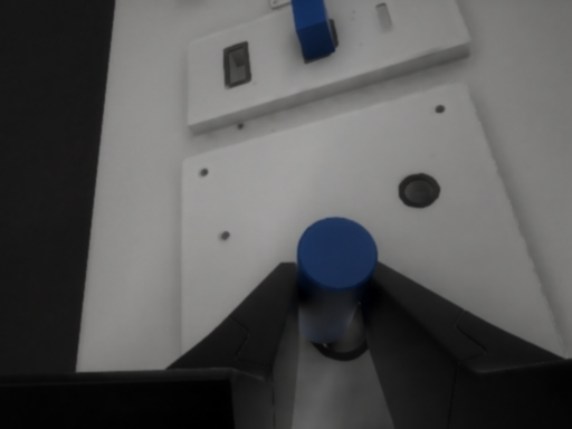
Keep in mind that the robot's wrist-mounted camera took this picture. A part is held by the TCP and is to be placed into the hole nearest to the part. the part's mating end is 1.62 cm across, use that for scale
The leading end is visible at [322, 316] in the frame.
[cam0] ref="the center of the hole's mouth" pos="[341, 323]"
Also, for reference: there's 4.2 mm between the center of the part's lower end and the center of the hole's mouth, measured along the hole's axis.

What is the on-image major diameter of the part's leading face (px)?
55

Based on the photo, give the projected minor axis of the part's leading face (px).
53

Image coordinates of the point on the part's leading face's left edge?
[295, 316]

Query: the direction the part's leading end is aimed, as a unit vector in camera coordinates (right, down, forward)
[0.01, 0.47, 0.88]

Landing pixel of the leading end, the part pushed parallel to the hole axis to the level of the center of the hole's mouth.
[325, 319]

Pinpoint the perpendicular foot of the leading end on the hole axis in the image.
[339, 320]

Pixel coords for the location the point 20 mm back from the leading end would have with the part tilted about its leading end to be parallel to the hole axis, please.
[304, 301]

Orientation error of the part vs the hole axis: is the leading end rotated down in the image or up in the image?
Down

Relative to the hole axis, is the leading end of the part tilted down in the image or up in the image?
Down

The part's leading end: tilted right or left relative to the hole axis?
Left

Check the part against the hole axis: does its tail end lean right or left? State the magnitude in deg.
17° right

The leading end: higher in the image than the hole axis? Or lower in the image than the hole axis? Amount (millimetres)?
1.4 mm higher

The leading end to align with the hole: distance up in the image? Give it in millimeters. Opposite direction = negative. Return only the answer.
-1.4

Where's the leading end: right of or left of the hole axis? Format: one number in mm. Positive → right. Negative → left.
-5.1
